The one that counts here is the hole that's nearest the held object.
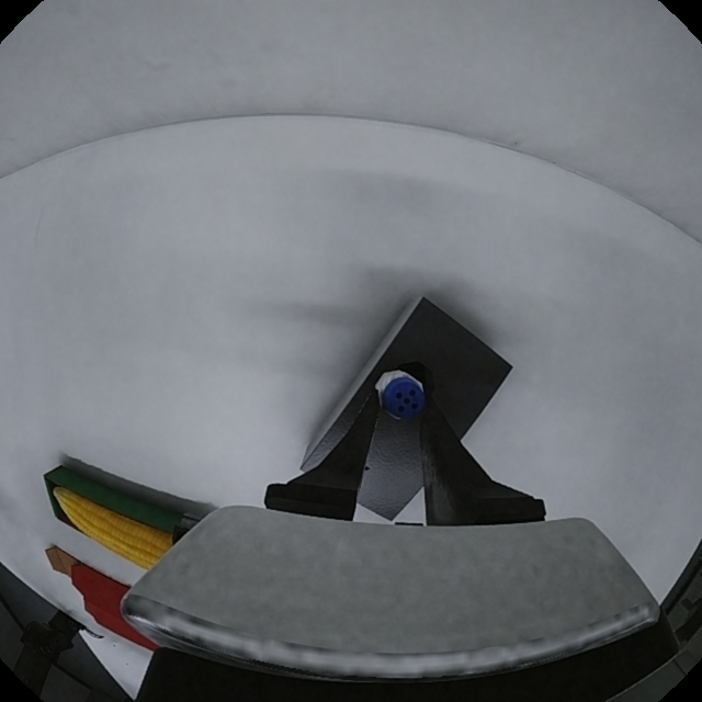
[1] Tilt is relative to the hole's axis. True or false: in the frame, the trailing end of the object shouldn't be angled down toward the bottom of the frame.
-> False

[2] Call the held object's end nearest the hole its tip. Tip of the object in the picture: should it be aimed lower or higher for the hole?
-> higher

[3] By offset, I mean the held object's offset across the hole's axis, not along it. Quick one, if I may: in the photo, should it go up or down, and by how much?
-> Up, 2.2 mm

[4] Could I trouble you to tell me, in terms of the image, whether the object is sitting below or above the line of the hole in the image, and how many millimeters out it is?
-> Below, 2.2 mm

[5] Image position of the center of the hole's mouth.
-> (411, 384)

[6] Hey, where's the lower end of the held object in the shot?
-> (394, 389)

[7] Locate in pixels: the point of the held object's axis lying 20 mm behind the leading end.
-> (399, 393)

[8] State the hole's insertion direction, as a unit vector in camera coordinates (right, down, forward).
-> [0.01, -0.12, 0.99]

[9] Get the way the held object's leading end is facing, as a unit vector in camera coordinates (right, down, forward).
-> [0.01, 0.00, 1.00]

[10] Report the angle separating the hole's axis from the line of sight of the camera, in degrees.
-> 17

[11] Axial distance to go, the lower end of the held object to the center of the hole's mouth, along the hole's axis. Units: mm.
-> 1.6 mm

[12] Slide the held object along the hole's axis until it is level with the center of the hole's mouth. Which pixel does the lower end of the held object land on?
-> (394, 388)

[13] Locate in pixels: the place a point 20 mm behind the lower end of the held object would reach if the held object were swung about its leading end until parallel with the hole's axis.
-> (398, 397)
